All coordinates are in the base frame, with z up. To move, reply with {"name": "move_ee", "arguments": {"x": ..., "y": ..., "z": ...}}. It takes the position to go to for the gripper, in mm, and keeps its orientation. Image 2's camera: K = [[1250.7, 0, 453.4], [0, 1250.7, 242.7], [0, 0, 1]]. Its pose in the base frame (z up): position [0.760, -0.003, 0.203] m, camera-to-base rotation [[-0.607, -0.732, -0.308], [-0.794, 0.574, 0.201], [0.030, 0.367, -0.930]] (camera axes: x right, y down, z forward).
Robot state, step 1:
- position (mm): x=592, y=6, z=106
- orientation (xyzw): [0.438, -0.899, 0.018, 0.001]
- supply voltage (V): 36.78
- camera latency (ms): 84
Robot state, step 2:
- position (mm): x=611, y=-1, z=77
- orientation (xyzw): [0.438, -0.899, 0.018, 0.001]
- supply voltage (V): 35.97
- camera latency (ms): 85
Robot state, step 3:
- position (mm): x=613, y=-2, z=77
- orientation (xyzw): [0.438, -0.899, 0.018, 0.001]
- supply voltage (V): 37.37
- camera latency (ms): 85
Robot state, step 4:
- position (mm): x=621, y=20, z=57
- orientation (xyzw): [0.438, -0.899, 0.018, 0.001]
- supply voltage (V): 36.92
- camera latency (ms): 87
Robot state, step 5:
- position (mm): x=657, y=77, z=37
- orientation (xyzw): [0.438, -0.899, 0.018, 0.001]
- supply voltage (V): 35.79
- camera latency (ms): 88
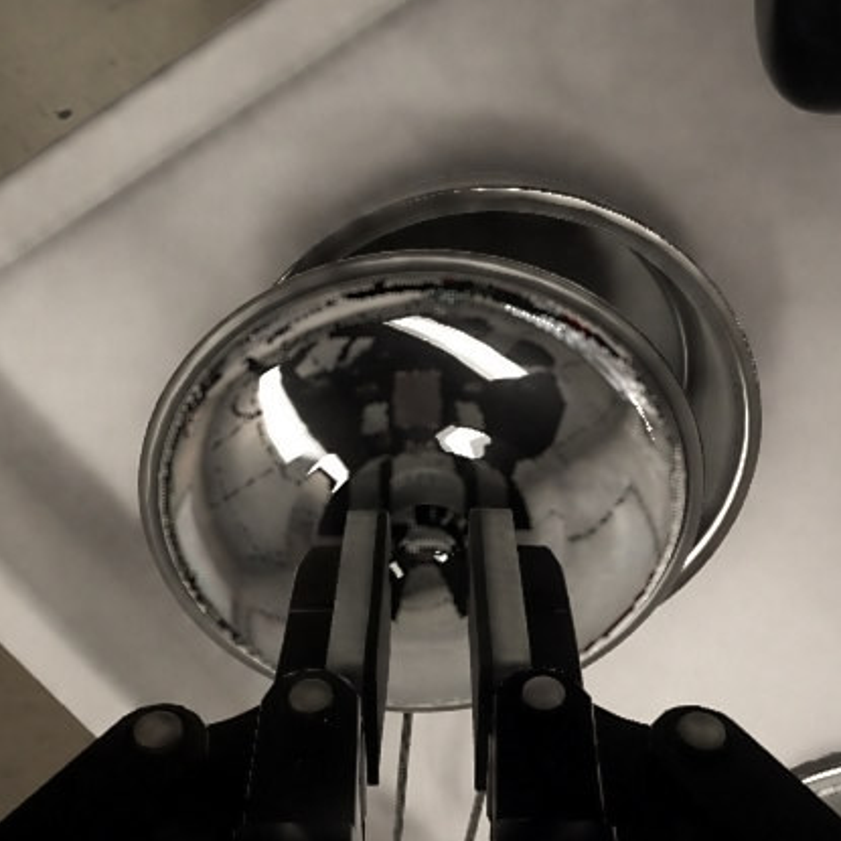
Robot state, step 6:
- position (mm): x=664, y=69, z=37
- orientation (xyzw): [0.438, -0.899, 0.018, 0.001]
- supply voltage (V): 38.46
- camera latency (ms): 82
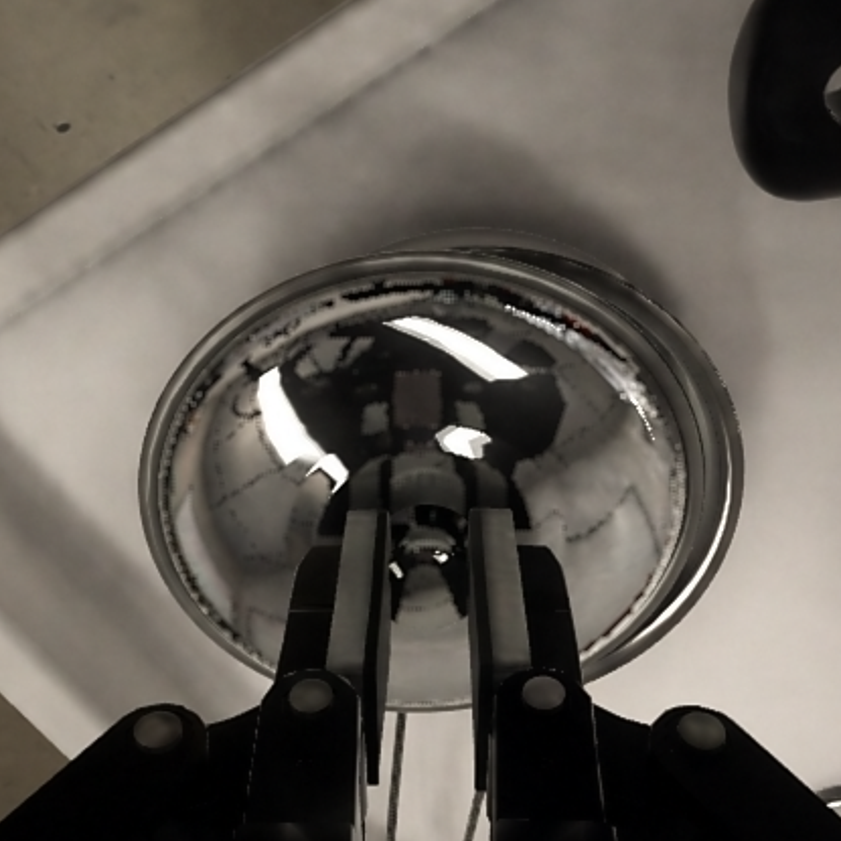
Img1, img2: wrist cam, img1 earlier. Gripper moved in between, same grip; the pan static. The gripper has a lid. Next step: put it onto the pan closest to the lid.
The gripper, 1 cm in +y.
{"name": "move_ee", "arguments": {"x": 664, "y": 79, "z": 37}}
